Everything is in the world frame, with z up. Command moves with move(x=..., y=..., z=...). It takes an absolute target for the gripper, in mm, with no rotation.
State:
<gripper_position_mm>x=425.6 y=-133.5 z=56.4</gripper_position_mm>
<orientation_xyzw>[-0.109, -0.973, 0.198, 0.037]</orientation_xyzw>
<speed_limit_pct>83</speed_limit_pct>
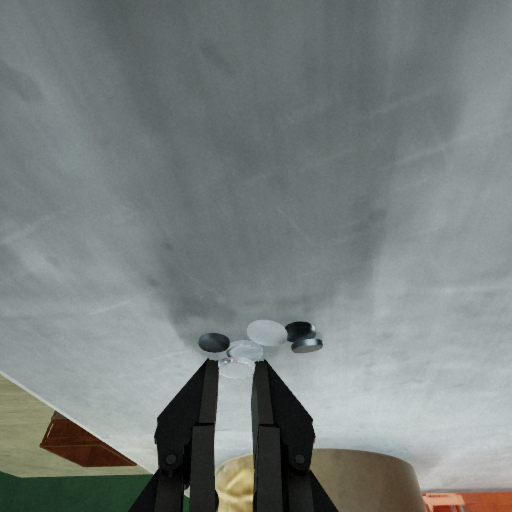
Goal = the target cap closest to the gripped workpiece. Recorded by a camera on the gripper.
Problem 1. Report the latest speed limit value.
83%
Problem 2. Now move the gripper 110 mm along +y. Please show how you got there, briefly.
Now at x=425.6 y=-133.5 z=56.4
Move by x=0.0 y=110.0 z=0.0
x: 425.6 + 0.0 = 425.6
y: -133.5 + 110.0 = -23.5
z: 56.4 + 0.0 = 56.4
=> move(x=425.6, y=-23.5, z=56.4)
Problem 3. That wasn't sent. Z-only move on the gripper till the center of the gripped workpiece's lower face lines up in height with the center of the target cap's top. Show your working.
Now at x=425.6 y=-133.5 z=56.4
Move by x=0.0 y=0.0 z=-7.3
x: 425.6 + 0.0 = 425.6
y: -133.5 + 0.0 = -133.5
z: 56.4 - 7.3 = 49.1
=> move(x=425.6, y=-133.5, z=49.1)
